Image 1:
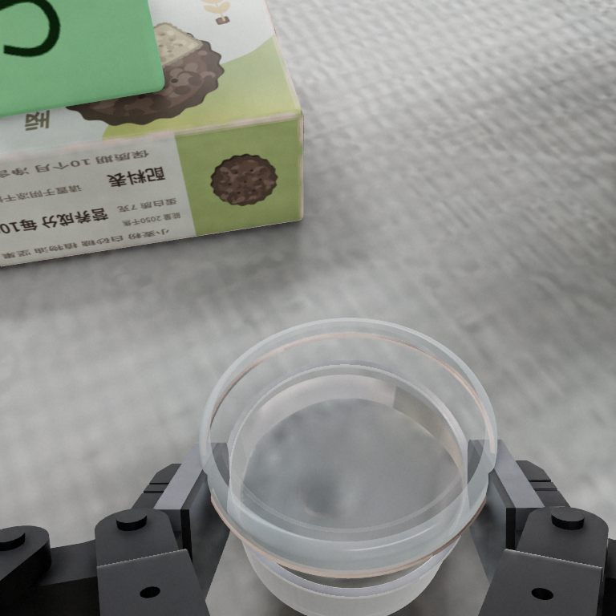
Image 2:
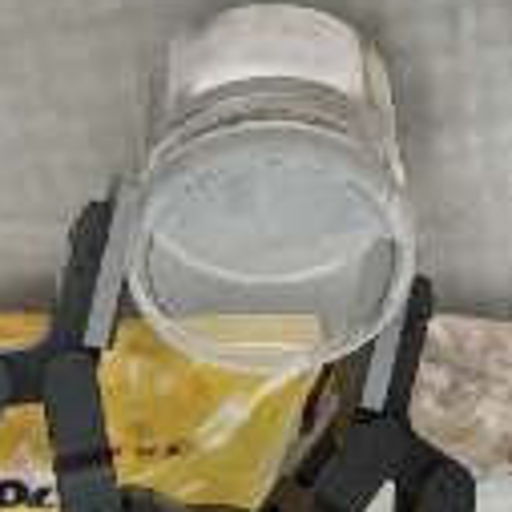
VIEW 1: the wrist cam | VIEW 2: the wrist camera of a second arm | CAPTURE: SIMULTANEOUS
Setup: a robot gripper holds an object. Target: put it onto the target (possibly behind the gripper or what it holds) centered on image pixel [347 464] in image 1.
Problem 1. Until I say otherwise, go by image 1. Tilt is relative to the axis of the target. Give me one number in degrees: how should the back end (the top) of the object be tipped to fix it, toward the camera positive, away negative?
+10°
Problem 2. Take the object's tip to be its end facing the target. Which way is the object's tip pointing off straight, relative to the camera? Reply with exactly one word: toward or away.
toward
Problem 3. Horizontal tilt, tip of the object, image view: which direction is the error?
Right
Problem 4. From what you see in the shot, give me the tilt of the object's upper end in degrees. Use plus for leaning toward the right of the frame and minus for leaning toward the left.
-4°
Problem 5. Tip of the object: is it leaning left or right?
Right.
